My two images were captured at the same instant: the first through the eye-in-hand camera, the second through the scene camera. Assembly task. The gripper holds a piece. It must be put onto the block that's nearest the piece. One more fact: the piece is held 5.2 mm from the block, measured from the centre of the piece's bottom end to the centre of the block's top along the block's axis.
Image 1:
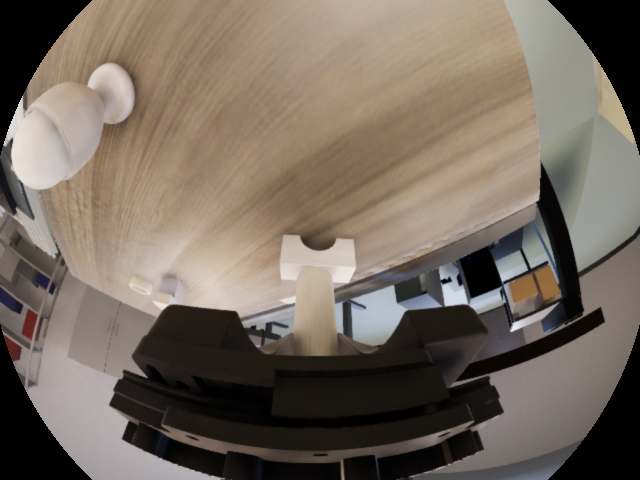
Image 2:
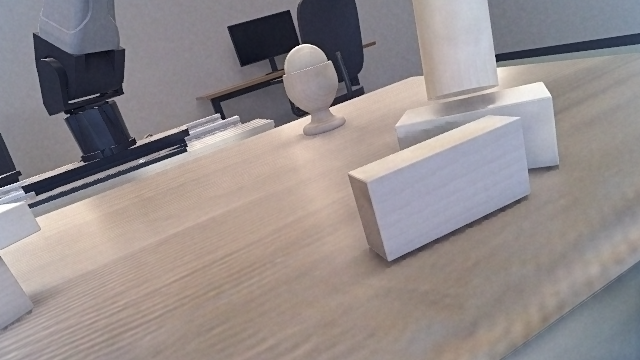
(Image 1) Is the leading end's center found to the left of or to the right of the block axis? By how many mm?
Left, 2 mm
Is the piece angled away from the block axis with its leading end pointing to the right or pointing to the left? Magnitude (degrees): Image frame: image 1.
Left, 1 degree
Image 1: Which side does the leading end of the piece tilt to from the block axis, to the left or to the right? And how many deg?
Left, 1 degree
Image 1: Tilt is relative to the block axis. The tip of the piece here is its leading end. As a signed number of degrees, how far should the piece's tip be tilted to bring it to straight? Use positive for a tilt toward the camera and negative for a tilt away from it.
+15°
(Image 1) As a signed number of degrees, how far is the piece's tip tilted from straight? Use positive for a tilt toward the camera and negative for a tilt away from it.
-15°
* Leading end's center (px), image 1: (314, 279)
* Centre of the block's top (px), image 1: (316, 274)
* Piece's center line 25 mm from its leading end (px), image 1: (314, 304)
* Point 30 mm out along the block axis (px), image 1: (316, 308)
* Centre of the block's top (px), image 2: (467, 103)
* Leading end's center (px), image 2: (462, 93)
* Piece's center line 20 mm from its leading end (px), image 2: (455, 48)
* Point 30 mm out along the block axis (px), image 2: (455, 35)
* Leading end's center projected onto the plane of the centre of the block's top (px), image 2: (464, 104)
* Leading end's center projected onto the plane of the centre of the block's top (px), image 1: (314, 274)
